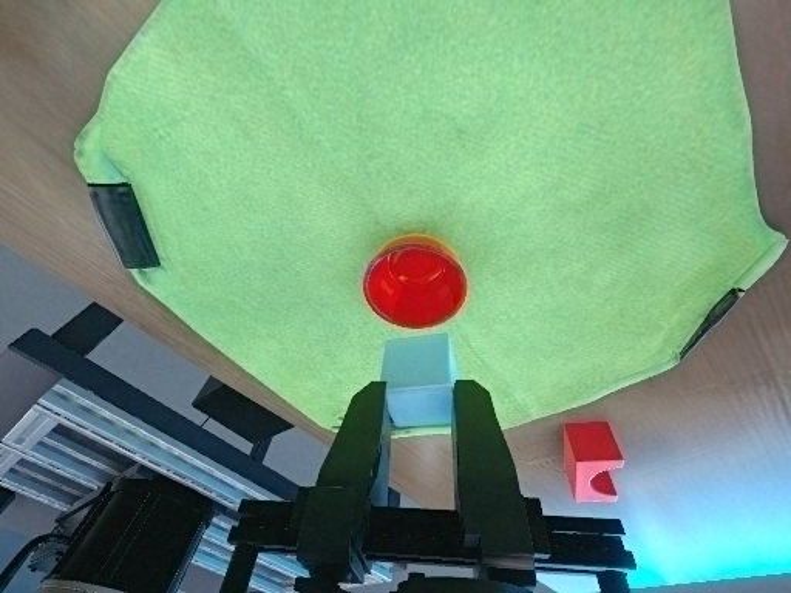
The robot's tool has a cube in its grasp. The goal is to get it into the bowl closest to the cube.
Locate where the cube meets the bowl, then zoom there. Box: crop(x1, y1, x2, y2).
crop(300, 220, 550, 470)
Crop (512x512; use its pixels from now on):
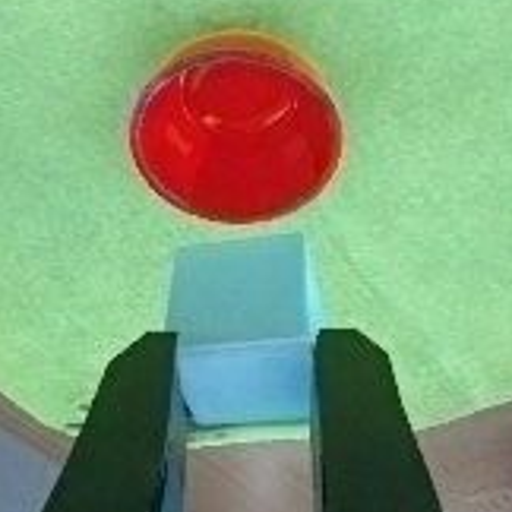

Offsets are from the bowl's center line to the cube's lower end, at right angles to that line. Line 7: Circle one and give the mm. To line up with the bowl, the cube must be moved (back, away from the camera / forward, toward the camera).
Forward, toward the camera, 7.9 mm

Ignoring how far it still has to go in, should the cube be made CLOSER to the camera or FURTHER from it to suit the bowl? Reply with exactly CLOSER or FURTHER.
CLOSER

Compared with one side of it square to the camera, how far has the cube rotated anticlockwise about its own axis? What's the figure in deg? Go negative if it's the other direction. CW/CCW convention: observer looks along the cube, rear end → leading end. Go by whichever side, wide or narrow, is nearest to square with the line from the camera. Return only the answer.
13

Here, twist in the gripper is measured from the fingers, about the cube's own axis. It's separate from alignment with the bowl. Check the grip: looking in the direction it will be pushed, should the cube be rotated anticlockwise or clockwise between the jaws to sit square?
It should be rotated clockwise between the jaws.

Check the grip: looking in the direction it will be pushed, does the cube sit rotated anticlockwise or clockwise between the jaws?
It sits rotated anticlockwise between the jaws.

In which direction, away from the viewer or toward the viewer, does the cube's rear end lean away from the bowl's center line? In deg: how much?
4° away

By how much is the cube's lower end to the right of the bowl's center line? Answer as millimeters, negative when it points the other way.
5.2

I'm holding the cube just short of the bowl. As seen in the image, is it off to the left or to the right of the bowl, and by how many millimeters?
To the right, 5.2 mm
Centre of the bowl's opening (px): (234,145)
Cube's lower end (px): (250,278)
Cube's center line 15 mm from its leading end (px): (248,344)
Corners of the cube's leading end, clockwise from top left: (173,245), (303,229), (323,308), (204,320)
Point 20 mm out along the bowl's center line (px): (228,205)
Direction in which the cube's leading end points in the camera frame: [0.08, -0.65, 0.75]
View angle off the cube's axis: 50°
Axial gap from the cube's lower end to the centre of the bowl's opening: 31.8 mm
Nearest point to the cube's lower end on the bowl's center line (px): (225,246)
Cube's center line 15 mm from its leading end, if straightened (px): (247,340)
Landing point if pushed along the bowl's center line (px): (255,175)
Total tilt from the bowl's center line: 4°
